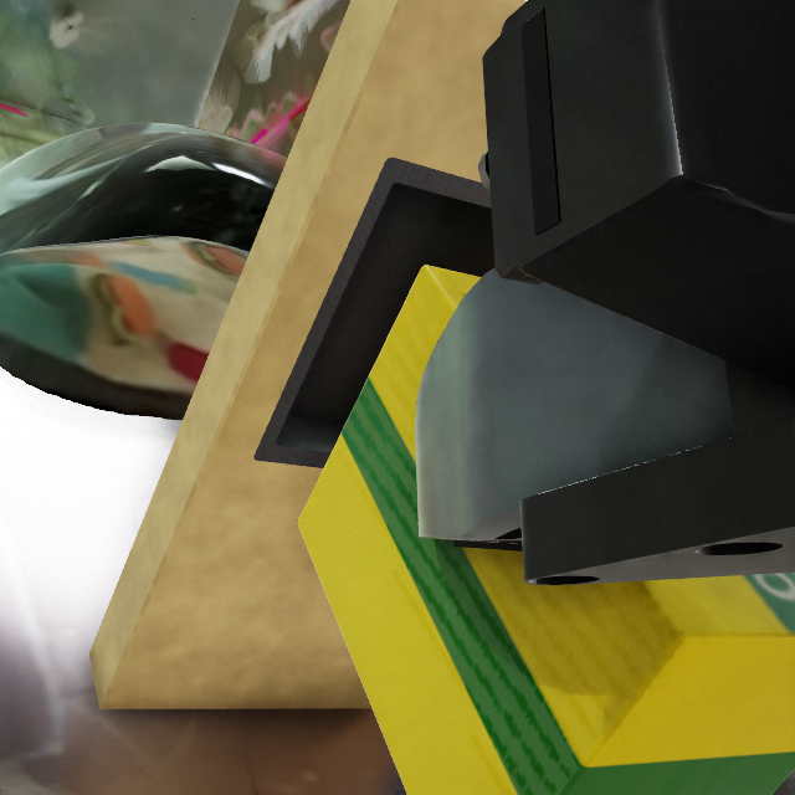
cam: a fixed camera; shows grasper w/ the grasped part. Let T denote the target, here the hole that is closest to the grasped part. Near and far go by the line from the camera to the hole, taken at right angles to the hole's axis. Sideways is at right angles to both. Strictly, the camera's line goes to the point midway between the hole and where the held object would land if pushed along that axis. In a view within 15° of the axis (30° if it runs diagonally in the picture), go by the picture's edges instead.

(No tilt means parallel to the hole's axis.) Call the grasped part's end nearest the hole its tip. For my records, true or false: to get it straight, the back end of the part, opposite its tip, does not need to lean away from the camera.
True
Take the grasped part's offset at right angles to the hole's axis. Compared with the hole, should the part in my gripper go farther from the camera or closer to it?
It should go closer to the camera.
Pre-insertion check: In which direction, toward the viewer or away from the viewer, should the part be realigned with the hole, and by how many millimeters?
Toward the viewer, 3.0 mm
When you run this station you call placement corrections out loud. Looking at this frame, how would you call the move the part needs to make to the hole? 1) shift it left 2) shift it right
2
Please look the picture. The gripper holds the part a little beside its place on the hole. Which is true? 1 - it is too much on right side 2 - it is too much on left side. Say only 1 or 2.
2
